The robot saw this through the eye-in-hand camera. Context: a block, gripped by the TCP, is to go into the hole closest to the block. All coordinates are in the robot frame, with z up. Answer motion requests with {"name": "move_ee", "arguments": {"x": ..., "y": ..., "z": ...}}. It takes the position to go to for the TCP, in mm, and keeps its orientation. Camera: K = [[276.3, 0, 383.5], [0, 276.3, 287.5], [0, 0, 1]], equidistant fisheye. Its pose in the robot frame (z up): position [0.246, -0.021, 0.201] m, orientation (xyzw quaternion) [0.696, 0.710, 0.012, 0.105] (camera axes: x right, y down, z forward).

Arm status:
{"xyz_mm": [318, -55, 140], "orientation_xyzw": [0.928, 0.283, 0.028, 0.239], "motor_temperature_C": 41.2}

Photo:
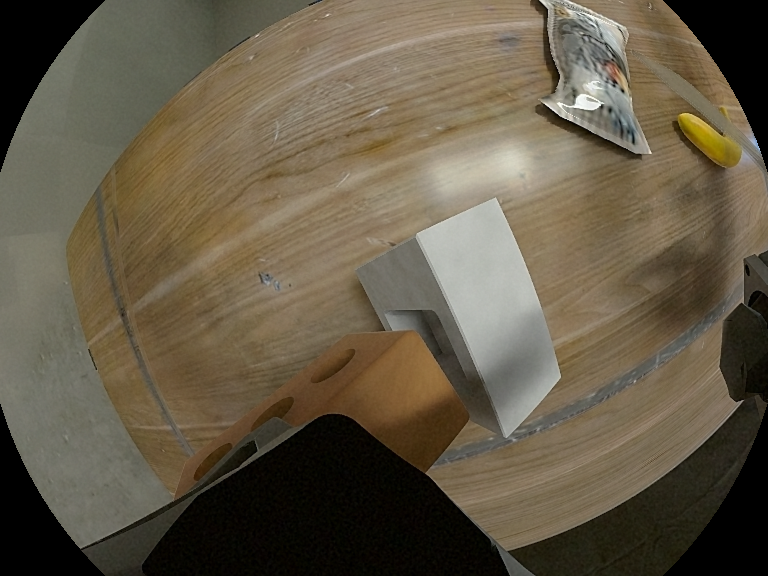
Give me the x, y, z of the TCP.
[318, -55, 140]
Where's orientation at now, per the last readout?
[0.928, 0.283, 0.028, 0.239]
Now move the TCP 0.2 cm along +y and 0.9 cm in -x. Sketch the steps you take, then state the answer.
Now at [318, -55, 140]
Move by [-9, 2, 0]
x: 318 - 9 = 309
y: -55 + 2 = -53
z: 140 + 0 = 140
Answer: {"name": "move_ee", "arguments": {"x": 309, "y": -53, "z": 140}}
